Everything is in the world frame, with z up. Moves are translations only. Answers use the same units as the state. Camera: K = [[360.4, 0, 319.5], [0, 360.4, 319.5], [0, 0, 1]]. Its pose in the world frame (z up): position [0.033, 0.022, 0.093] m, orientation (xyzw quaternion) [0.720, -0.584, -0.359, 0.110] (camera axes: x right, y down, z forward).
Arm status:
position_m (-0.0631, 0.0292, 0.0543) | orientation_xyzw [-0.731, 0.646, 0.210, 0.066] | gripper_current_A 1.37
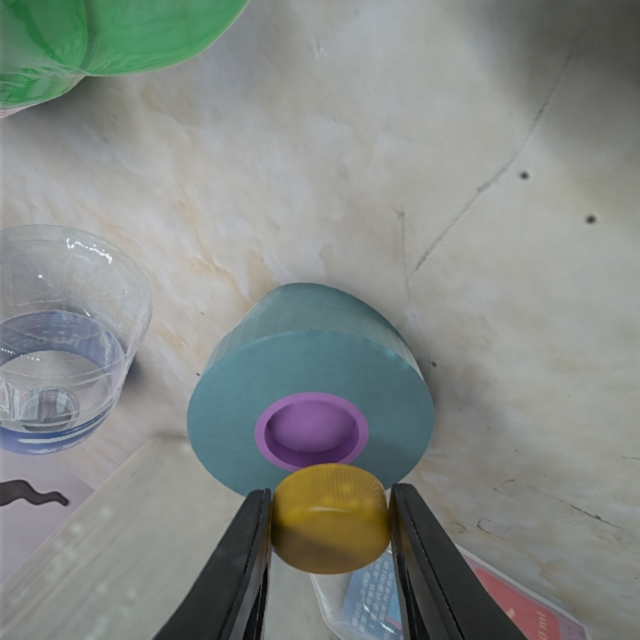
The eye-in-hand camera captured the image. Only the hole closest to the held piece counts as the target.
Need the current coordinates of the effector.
(-0.0631, 0.0292, 0.0543)
